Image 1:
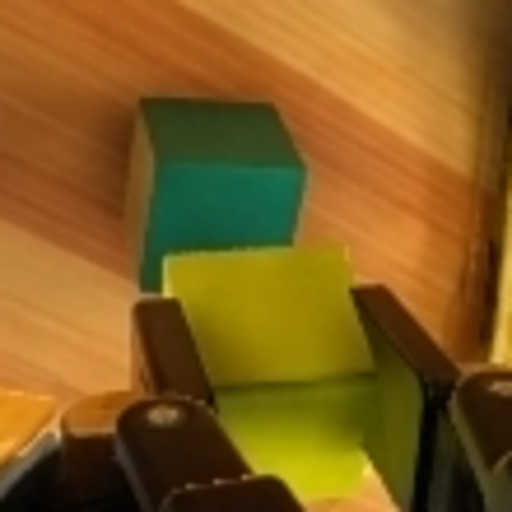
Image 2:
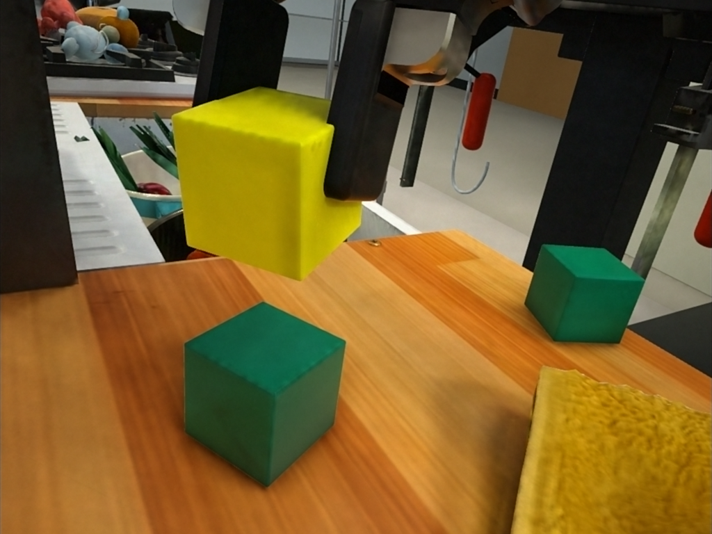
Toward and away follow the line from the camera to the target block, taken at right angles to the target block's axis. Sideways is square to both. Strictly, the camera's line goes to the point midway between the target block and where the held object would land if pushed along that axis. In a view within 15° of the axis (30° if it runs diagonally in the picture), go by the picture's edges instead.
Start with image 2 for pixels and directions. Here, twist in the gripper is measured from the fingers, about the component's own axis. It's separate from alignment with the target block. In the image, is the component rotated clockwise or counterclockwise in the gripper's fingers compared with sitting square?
counterclockwise
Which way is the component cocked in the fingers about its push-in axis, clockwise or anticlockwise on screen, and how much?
anticlockwise, 2°
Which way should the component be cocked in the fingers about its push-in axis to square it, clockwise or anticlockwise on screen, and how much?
clockwise, 2°
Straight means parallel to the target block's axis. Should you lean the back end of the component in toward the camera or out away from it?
away
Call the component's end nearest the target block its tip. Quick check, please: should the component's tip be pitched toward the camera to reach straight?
Yes
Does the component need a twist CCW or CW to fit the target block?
It needs an 8° twist CW.
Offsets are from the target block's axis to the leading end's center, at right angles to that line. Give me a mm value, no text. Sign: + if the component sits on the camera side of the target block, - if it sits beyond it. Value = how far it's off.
-1.8
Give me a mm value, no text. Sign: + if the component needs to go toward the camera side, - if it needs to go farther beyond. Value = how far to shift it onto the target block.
1.8
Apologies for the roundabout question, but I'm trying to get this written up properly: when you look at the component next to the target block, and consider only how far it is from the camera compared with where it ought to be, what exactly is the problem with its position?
It's too far from the camera
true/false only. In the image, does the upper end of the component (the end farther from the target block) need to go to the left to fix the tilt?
false
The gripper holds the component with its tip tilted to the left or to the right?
The tip is tilted to the right.
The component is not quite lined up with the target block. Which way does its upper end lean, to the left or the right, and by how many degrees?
To the left, 5°
